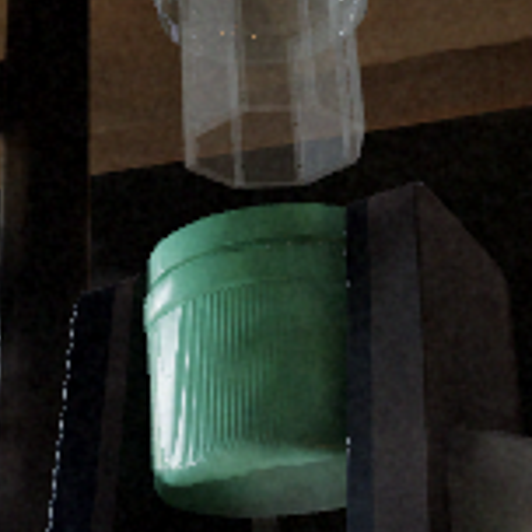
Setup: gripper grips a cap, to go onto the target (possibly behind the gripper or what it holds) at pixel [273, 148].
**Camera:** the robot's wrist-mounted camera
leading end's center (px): [275, 256]
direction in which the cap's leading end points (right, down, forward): [-0.11, -0.86, 0.50]
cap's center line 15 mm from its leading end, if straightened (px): [285, 405]
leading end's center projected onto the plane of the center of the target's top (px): [266, 128]
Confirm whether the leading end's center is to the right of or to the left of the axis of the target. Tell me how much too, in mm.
left, 0.6 mm
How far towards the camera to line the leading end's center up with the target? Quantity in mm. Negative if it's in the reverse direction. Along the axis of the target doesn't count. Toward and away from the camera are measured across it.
-4.8
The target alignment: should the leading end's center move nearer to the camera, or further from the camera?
further
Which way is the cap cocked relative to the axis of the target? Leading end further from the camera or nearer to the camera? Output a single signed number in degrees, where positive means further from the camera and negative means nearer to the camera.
0
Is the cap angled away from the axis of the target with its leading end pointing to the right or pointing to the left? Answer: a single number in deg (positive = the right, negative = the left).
-1
